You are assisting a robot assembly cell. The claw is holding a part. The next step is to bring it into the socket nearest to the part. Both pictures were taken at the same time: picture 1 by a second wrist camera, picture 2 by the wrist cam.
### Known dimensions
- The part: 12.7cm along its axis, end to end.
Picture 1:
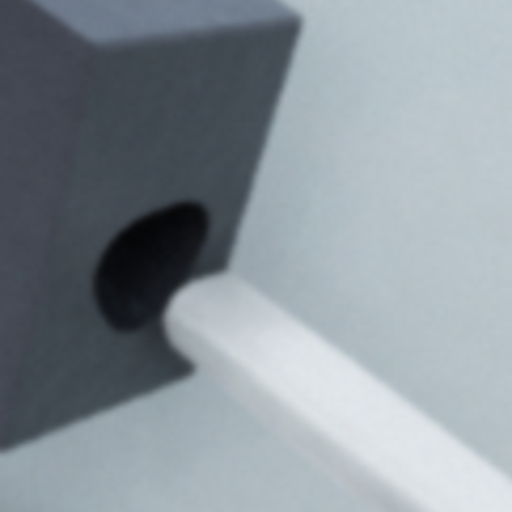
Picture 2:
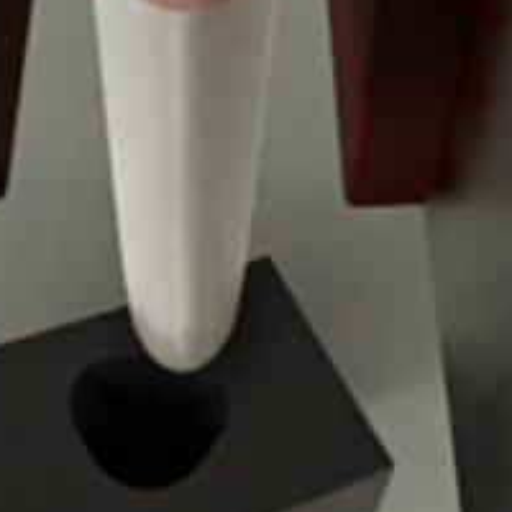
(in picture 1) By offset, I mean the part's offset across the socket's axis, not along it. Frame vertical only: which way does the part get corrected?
Toward the top
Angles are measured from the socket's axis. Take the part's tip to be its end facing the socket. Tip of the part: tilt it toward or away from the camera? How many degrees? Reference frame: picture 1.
Toward, 6°
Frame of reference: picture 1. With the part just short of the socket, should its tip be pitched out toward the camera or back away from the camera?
Out toward the camera
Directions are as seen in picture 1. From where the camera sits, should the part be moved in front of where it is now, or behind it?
in front
